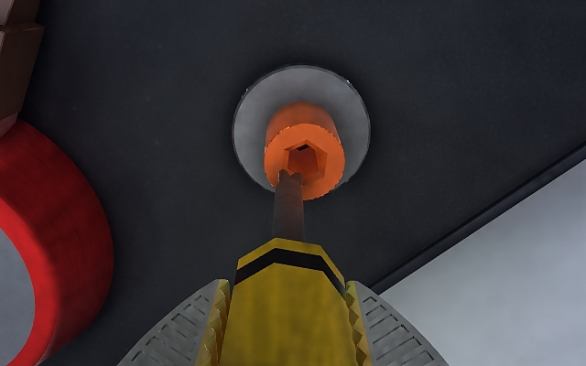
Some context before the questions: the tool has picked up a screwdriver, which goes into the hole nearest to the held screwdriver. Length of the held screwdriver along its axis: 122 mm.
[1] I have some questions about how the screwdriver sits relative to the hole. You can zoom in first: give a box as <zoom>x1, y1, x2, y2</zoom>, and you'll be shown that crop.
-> <zoom>210, 110, 350, 250</zoom>
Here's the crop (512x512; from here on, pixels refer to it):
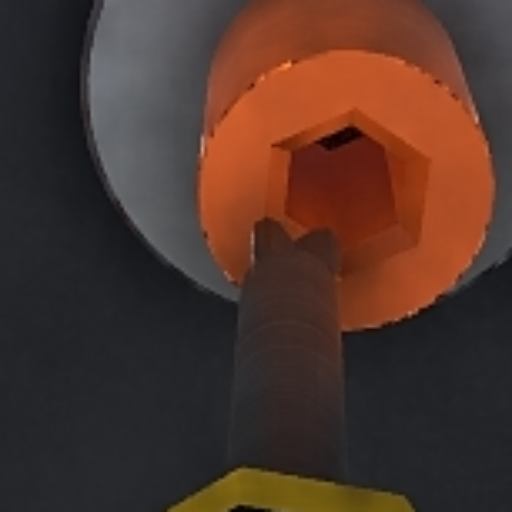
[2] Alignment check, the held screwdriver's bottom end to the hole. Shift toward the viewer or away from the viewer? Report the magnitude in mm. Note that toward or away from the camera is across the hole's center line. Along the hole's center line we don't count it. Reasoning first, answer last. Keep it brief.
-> Leading end at (290, 254), hole at (345, 195)
Gap along the axis ≈ 0.3 mm
Pushed straight in, it lands at (290, 253)
Its miss has a component of 54.0 px away from the viewer
Scale that way ≈ 9.86 px/mm
Offset = 54.0 / 9.86 = 5.5 mm
Answer: Toward, 5.5 mm
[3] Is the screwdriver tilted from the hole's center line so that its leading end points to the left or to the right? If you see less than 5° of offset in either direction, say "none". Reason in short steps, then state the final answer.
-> Leading end at (290, 254)
30 mm back along its center line: (288, 394)
If it were straight, that would be at (293, 394)
The difference has a component of 5.9 px to the left
At about 12.48 px/mm, that's 5.9 / 12.48 = 0.5 mm
Its tail end leans asin(0.5 / 30) = 1° that way, so its leading end points to the right
Answer: none
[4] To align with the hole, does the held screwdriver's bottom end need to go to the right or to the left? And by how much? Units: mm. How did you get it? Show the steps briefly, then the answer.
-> Leading end at (290, 254), hole at (345, 195)
Gap along the axis ≈ 0.3 mm
Pushed straight in, it lands at (290, 253)
Its miss has a component of 59.4 px to the left
Scale that way ≈ 10.57 px/mm
Offset = 59.4 / 10.57 = 5.6 mm
Answer: Right, 5.6 mm
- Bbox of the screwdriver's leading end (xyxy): [243, 210, 337, 297]
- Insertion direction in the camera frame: [-0.02, -0.38, 0.92]
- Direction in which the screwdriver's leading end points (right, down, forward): [0.00, -0.38, 0.92]
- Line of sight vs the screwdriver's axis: 22°
